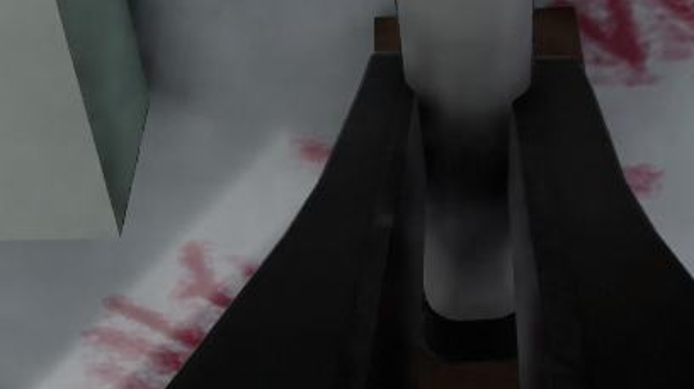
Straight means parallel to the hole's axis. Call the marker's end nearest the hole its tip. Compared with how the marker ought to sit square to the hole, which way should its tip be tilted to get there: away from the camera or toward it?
Toward it
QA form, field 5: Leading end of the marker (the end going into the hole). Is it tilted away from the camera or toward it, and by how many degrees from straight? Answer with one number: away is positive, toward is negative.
12°
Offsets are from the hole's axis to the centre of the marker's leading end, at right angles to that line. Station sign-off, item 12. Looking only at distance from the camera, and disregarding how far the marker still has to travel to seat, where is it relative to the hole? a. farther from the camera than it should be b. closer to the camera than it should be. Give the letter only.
a
